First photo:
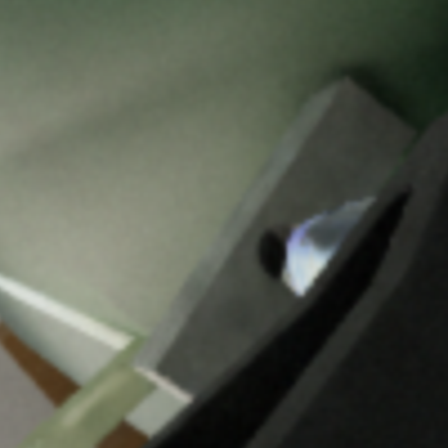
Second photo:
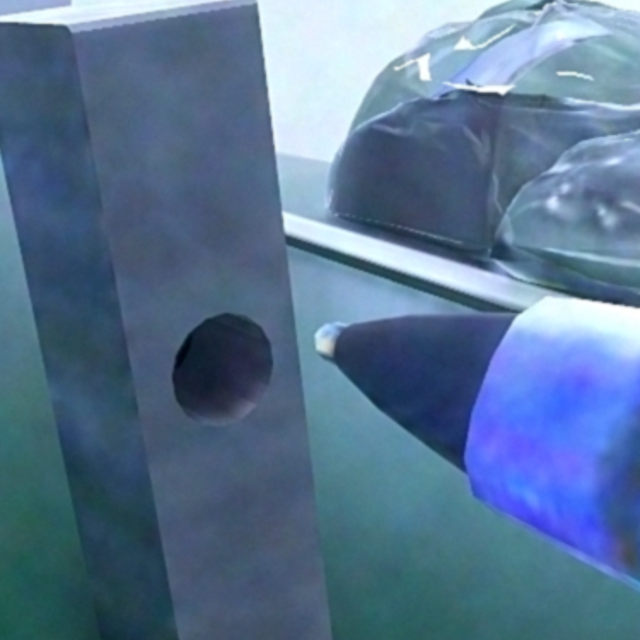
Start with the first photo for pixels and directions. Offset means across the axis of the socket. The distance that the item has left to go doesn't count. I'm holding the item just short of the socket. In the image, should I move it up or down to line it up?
up
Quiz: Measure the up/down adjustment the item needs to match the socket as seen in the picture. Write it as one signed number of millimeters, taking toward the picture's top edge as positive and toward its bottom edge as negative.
+5.2 mm
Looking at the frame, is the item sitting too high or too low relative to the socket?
Too low
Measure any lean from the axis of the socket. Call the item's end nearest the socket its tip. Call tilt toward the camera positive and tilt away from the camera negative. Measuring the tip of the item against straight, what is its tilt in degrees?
-2°
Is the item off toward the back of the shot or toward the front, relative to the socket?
Toward the front
